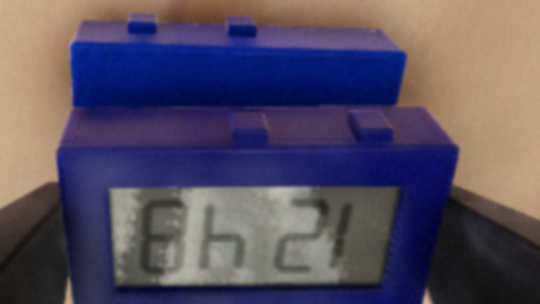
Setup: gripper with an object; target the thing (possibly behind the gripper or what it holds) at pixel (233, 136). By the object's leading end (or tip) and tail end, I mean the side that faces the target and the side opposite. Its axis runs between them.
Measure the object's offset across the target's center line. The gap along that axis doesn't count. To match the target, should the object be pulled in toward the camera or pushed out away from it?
Pulled in

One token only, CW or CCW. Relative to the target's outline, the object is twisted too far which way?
CCW
